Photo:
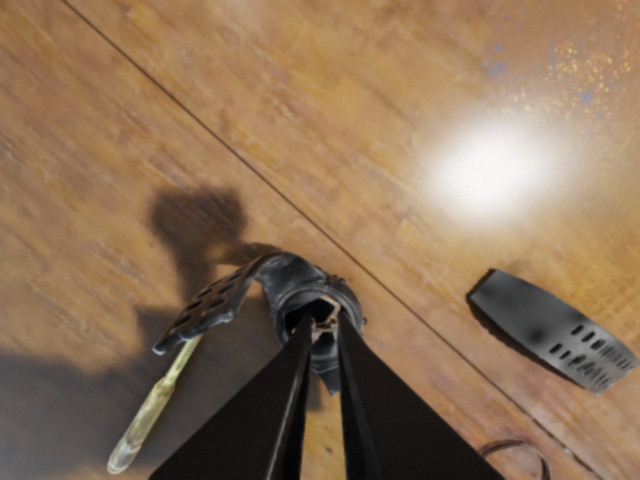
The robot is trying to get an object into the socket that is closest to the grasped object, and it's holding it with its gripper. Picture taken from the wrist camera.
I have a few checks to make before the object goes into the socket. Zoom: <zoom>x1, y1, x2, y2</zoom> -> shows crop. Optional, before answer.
<zoom>240, 200, 420, 380</zoom>
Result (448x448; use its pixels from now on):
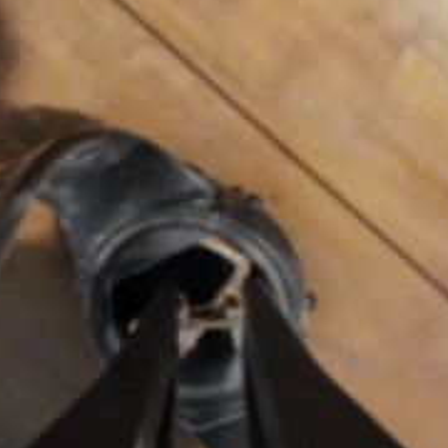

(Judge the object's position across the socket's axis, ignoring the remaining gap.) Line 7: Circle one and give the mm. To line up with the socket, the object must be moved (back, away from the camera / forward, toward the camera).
Back, away from the camera, 4 mm

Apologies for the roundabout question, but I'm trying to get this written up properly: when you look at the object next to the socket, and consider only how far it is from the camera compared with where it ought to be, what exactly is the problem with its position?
It's too close to the camera

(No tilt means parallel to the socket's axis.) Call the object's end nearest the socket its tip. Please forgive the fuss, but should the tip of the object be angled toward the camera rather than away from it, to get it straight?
No

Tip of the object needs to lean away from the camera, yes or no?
Yes

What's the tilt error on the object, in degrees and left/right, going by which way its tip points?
8° left

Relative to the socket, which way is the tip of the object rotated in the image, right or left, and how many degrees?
Left, 8 degrees

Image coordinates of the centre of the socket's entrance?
x=188, y=314

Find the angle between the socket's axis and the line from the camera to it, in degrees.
32 deg

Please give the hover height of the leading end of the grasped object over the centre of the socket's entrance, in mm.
3 mm

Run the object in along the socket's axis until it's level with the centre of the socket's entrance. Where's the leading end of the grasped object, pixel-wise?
x=211, y=303

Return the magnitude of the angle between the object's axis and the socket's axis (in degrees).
22 deg
